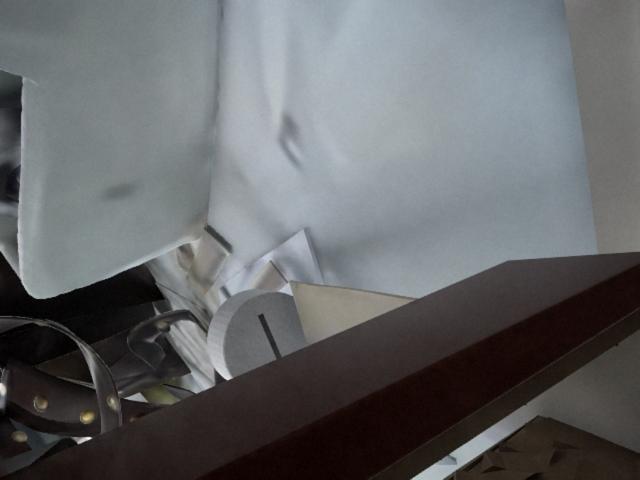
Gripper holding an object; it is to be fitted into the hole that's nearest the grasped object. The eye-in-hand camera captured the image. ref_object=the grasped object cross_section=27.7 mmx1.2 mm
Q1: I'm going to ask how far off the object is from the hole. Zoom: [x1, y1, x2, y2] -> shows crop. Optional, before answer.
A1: [190, 130, 490, 430]
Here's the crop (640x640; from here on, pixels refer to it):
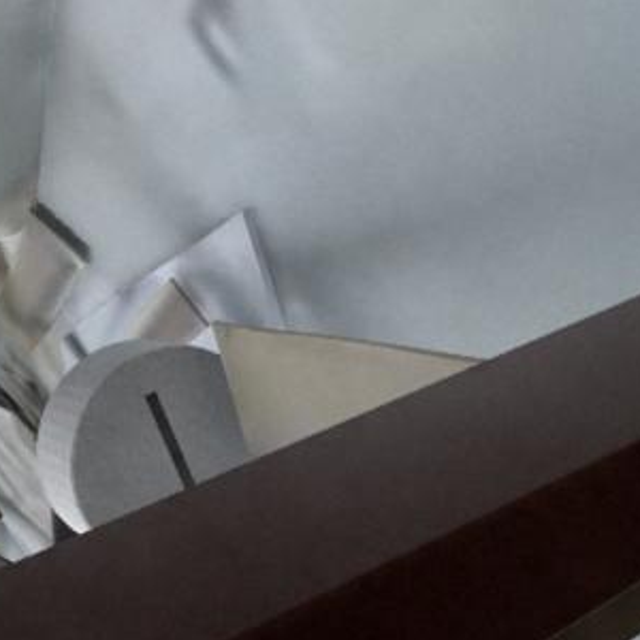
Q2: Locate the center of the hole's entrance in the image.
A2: (176, 455)
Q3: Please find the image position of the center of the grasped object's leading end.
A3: (231, 385)
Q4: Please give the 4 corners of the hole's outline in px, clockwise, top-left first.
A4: (144, 396), (155, 390), (208, 513), (198, 519)
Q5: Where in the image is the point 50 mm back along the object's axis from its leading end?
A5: (301, 408)
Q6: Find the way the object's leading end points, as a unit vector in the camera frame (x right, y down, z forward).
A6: [-0.26, 0.07, 0.96]
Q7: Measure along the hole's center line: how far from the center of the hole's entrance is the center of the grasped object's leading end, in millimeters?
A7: 10.4 mm
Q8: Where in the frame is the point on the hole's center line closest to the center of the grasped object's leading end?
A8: (199, 463)
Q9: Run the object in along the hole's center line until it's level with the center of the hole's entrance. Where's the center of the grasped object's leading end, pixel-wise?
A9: (208, 381)
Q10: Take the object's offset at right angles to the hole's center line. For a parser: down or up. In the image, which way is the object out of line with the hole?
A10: up
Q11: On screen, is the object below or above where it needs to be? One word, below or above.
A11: above
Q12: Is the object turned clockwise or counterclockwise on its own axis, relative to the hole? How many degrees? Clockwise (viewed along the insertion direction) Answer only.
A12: clockwise, 8°
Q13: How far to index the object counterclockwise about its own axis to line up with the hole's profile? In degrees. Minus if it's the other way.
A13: 8
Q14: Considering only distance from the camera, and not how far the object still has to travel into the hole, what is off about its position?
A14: It is too far from the camera
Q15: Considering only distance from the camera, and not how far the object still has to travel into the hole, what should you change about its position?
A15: Move it closer to the camera
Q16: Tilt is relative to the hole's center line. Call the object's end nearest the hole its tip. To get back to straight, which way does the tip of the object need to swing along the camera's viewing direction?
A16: Toward the camera
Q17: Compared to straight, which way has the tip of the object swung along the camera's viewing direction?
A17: Away from the camera
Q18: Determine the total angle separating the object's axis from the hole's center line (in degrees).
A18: 16°
